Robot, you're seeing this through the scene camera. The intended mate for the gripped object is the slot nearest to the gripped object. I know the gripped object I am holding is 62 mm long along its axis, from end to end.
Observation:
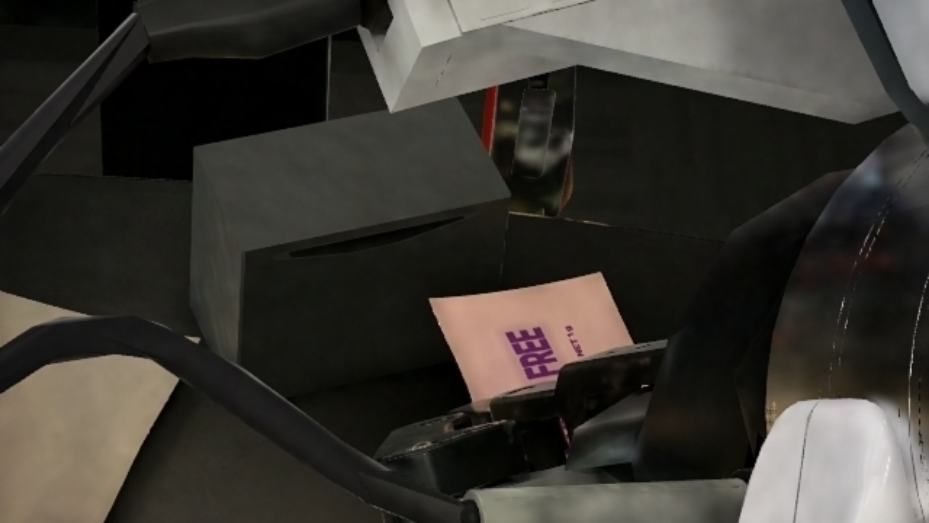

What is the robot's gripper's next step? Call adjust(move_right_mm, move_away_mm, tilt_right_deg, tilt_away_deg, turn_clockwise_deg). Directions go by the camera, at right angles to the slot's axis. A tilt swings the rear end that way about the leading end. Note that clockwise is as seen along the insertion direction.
adjust(-19.5, -15.9, 4, 1, 0)
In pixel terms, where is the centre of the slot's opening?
x=376, y=240
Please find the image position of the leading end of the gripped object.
x=514, y=287
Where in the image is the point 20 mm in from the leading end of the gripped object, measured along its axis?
x=546, y=360
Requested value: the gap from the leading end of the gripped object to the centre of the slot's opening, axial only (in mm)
13.6 mm
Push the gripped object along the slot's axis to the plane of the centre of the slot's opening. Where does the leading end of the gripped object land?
x=489, y=241
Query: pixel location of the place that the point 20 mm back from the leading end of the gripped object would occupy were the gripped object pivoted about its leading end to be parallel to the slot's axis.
x=553, y=357
